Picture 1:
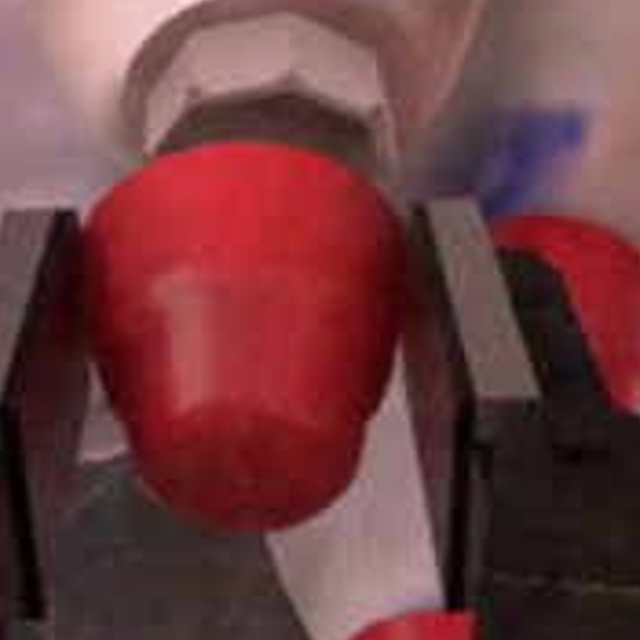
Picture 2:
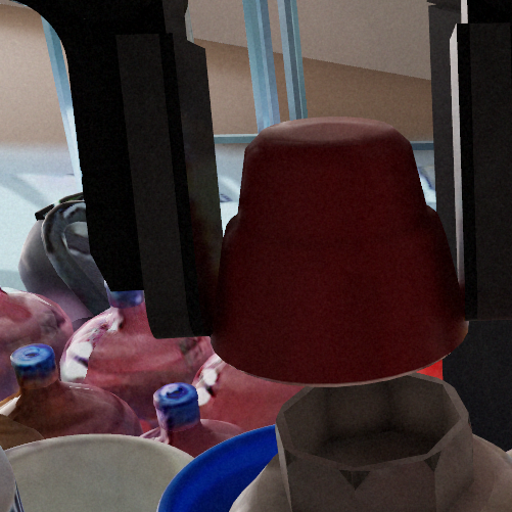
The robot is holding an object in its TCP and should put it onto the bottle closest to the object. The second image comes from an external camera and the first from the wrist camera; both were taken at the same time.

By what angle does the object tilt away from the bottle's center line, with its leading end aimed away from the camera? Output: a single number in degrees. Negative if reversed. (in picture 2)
-4.7
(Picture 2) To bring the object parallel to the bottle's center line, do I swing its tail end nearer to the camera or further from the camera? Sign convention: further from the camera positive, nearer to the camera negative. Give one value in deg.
-4.7
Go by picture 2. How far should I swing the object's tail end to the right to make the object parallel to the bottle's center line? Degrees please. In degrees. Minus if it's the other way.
-0.8
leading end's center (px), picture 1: [244, 265]
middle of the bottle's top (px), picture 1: [273, 176]
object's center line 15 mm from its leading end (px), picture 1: [245, 371]
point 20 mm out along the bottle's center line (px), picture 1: [276, 314]
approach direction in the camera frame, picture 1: [-0.02, -0.75, 0.67]
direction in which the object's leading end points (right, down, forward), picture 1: [-0.03, -0.69, 0.73]
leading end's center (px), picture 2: [342, 334]
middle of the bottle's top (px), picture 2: [372, 415]
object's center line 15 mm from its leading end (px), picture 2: [334, 230]
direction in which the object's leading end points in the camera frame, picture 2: [0.00, 0.90, 0.43]
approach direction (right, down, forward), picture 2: [0.00, 0.86, 0.50]
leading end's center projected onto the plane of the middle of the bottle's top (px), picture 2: [349, 415]
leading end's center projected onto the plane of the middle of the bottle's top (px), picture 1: [243, 175]
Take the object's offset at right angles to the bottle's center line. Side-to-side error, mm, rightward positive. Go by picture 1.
-3 mm
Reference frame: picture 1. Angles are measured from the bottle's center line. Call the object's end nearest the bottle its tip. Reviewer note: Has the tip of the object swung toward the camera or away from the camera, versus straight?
The tip has swung 4.8° away from the camera.
